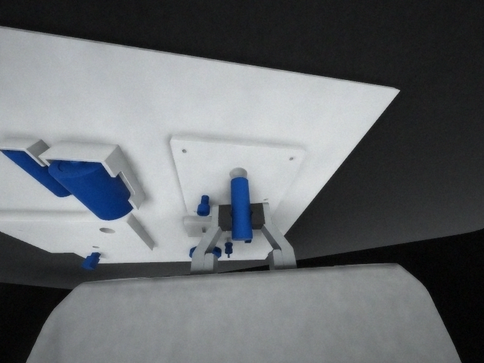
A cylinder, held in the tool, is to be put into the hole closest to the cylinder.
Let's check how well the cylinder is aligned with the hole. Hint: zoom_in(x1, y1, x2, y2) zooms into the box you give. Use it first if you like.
zoom_in(160, 150, 290, 280)
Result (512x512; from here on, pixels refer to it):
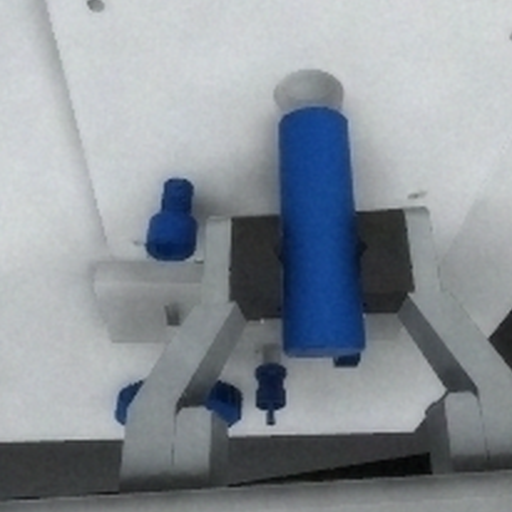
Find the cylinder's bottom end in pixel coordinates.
[313, 123]
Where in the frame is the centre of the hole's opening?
[309, 96]
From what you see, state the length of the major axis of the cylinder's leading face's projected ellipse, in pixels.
70
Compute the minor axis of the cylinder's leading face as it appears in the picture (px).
33
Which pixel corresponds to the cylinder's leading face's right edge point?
[347, 121]
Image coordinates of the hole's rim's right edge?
[344, 94]
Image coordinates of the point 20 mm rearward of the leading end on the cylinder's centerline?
[317, 206]
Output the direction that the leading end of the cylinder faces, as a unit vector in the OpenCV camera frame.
[-0.05, -0.88, 0.47]
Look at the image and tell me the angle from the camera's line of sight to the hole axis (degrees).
44
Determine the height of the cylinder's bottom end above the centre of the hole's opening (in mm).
10
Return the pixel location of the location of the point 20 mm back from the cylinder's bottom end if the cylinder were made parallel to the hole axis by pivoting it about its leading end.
[317, 194]
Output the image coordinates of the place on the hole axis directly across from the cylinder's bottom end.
[310, 125]
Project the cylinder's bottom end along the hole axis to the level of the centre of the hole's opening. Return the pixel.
[311, 93]
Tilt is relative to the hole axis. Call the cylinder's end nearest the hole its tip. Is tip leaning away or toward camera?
toward
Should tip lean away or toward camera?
away
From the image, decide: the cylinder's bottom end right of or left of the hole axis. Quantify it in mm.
1 mm right
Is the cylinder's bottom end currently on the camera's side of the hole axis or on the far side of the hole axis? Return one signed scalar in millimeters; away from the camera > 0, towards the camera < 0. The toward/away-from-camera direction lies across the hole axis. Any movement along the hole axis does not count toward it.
-1
